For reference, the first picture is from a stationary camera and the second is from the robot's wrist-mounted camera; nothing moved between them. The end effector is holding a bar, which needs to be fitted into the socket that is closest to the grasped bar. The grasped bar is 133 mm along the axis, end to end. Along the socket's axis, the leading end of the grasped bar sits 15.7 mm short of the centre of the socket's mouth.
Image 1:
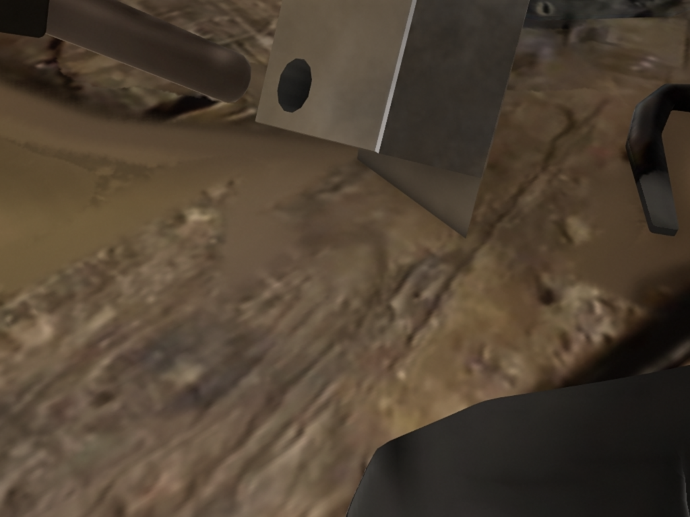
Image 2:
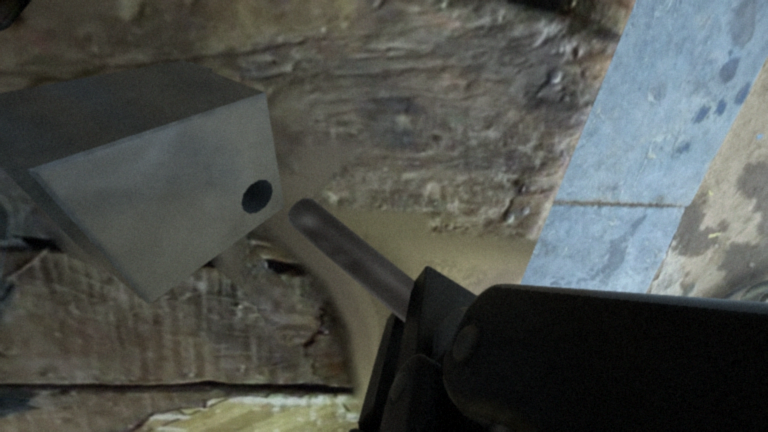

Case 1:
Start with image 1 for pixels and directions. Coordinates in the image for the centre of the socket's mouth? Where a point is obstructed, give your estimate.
(294, 85)

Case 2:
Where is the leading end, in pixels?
(246, 83)

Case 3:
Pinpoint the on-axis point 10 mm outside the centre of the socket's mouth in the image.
(263, 76)

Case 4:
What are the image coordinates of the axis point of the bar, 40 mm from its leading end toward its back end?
(85, 21)

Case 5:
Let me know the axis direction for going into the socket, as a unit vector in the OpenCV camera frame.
[0.71, 0.07, 0.70]

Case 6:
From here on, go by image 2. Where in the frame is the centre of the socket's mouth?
(257, 196)

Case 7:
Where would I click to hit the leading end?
(295, 207)

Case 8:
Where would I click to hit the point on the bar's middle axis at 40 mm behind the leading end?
(382, 276)

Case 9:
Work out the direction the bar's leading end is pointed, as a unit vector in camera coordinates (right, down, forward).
[-0.79, -0.57, 0.23]

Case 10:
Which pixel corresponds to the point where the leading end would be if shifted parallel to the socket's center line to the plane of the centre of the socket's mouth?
(263, 190)

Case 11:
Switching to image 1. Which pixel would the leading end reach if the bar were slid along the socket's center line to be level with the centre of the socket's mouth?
(294, 97)

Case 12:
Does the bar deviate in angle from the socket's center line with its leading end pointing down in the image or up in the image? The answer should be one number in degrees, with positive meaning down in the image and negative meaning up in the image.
+4

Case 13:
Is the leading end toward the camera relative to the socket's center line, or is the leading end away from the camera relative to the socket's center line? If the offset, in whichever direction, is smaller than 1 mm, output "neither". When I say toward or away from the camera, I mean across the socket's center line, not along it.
toward

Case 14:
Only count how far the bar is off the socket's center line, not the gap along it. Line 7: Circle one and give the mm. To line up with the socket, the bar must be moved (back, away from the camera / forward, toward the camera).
Back, away from the camera, 1.6 mm

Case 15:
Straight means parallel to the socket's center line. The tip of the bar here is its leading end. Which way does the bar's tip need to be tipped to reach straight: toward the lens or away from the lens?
Away from the lens, by 9°.

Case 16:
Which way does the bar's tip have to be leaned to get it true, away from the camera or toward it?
Away

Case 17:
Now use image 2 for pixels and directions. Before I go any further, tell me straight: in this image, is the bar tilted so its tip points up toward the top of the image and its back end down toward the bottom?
Yes

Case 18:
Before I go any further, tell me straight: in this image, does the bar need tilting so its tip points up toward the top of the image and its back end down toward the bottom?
No
